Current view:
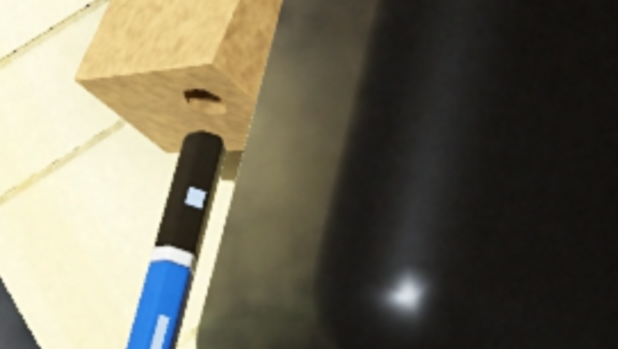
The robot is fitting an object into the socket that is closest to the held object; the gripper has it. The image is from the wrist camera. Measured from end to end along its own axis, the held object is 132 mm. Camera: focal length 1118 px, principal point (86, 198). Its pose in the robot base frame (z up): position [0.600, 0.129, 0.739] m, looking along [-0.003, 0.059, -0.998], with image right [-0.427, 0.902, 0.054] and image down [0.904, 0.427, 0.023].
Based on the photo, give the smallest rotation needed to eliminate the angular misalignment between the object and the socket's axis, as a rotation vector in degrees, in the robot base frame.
[2, 4, -6]
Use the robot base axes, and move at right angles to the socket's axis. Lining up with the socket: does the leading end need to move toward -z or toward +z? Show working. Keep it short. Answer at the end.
Move to the right ≈ -2.8 mm, along [-0.04, 0.99, 0.13]
Move further from the camera ≈ 6.5 mm, along [0.29, 0.13, -0.95]
z: -2.8 × 0.13 + 6.5 × -0.95 = -6.5 mm
Final answer: -z
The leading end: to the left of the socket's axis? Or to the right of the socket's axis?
Right
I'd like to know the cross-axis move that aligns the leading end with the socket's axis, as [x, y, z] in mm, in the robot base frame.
[2.0, -1.9, -6.5]
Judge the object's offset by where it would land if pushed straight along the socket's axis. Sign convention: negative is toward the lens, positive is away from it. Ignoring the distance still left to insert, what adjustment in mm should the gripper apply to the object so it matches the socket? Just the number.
6.5
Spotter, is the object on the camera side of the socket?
Yes
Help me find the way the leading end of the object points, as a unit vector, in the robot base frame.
[-0.92, -0.12, -0.36]
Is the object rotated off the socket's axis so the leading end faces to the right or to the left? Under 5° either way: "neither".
Left
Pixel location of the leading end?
(207, 136)
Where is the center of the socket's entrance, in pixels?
(205, 101)
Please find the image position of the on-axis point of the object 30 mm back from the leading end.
(165, 293)
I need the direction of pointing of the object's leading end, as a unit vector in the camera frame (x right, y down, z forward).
[0.27, -0.89, 0.36]
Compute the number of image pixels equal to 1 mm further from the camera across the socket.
2.2
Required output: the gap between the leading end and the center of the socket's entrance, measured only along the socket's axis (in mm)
8.9 mm
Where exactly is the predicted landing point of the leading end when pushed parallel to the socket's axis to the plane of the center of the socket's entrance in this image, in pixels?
(225, 93)
